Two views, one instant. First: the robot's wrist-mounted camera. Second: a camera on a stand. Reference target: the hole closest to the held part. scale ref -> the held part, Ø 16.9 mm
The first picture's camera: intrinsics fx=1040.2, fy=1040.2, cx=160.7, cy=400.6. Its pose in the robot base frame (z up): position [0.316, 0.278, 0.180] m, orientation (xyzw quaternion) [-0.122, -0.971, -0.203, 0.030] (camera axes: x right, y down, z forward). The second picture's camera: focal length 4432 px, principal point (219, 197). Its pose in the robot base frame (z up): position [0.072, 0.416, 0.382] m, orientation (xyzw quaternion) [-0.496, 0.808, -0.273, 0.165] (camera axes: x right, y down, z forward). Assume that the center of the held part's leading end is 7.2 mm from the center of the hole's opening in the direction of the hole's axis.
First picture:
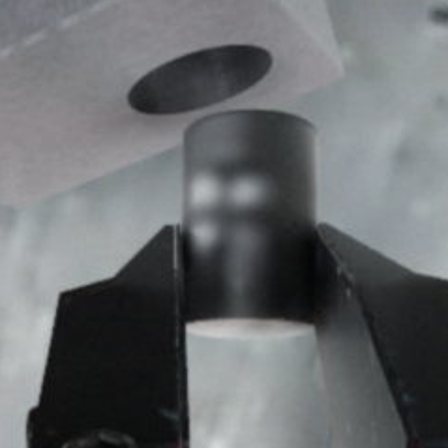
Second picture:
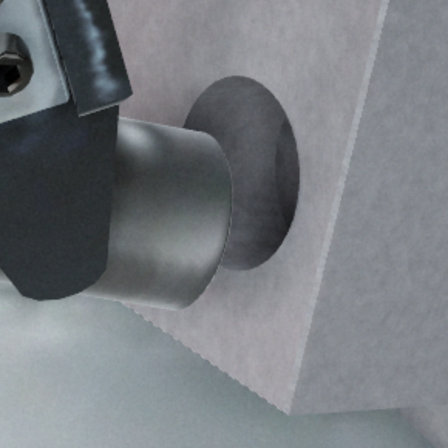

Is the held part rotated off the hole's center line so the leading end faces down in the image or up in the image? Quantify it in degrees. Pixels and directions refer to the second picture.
10.5° down
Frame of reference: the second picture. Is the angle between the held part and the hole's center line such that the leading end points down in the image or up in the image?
down
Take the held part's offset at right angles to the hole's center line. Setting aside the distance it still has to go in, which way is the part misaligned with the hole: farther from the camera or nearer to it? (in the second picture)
Nearer
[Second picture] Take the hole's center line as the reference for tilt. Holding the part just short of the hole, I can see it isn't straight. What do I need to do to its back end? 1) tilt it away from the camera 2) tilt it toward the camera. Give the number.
2
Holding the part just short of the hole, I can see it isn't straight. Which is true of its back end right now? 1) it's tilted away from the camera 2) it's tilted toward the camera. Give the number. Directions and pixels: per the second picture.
1
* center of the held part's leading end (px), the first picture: (250, 131)
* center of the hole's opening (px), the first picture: (200, 81)
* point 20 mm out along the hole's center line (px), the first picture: (241, 234)
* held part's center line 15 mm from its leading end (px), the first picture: (249, 249)
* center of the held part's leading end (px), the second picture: (192, 222)
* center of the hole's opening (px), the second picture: (237, 173)
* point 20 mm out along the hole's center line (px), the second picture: (69, 177)
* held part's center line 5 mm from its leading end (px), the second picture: (145, 214)
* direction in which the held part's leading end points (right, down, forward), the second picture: [0.88, 0.16, 0.45]
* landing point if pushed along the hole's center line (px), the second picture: (252, 220)
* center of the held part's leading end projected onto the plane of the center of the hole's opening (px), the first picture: (235, 77)
